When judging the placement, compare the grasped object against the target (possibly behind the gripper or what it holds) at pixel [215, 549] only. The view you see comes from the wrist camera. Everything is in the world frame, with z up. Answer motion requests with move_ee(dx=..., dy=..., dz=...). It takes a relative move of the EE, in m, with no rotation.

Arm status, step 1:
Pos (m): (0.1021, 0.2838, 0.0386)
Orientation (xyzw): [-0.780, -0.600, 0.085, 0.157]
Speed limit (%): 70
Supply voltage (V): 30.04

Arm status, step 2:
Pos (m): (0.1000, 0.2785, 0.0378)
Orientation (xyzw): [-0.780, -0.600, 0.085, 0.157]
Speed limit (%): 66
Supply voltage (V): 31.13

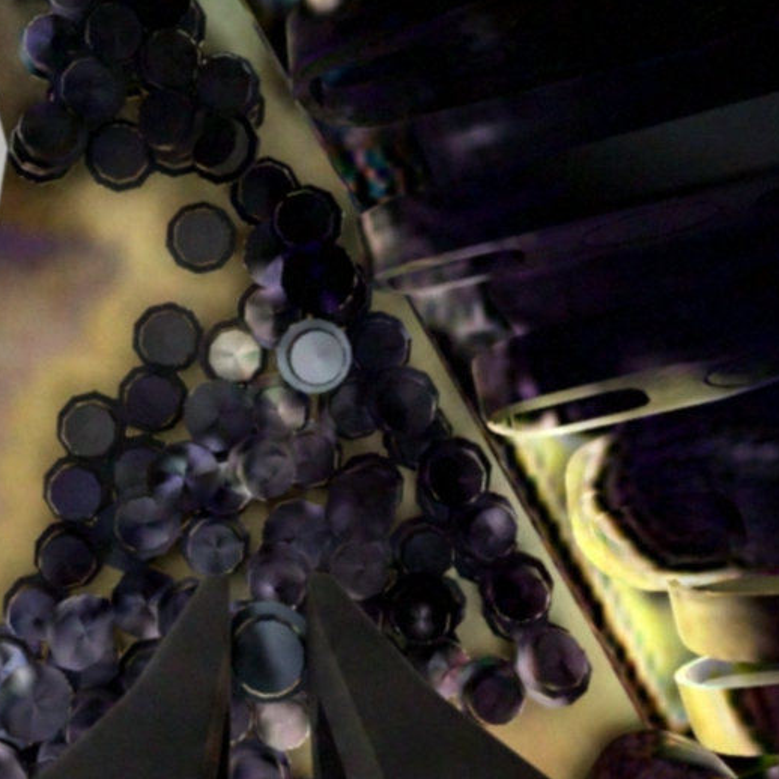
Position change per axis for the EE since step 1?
(-0.0021, -0.0053, -0.0008)
